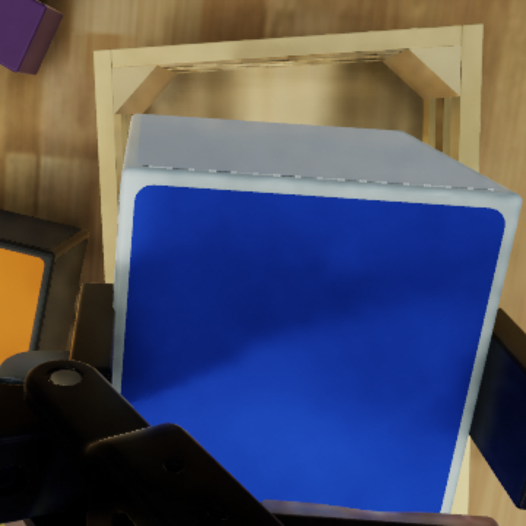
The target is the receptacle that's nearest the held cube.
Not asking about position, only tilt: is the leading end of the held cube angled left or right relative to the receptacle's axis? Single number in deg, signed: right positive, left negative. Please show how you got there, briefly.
Leading end at x=252, y=250
50 mm back along its center line: x=279, y=321
If it were straight, that would be at x=246, y=290
The difference has a component of 33.8 px right
At about 4.76 px/mm, that's 33.8 / 4.76 = 7.1 mm
Its tail end leans asin(7.1 / 50) = 8° that way, so its leading end points left
Answer: -8
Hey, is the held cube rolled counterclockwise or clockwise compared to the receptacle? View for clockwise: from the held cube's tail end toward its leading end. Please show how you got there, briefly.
Across its leading end, its midline runs from x=123, y=241 to x=382, y=260
Matched to the receptacle, that would run from x=123, y=257 to x=384, y=244
So it's rolled about 7° clockwise
Answer: clockwise
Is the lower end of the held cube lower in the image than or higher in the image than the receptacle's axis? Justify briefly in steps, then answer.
Leading end at x=252, y=250, receptacle at x=281, y=305
Gap along the axis ≈ 24.2 mm
Pushed straight in, it lands at x=253, y=237
Its miss has a component of 66.8 px toward the top of the picture
Scale that way ≈ 3.23 px/mm
Offset = 66.8 / 3.23 = 20.7 mm
Answer: higher
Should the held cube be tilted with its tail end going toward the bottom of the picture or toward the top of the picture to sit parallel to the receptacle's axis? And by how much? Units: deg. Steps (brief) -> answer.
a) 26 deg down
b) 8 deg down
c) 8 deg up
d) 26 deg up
Leading end at x=252, y=250
50 mm back along its center line: x=279, y=321
If it were straight, that would be at x=246, y=290
The difference has a component of 31.0 px toward the bottom of the picture
At about 4.55 px/mm, that's 31.0 / 4.55 = 6.8 mm
Its tail end leans asin(6.8 / 50) = 8° that way, so its leading end points toward the top of the picture
Answer: c
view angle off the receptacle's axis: 13 deg
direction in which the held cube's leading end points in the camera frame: [0.06, -0.32, 0.95]
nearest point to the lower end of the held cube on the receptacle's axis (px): x=283, y=325
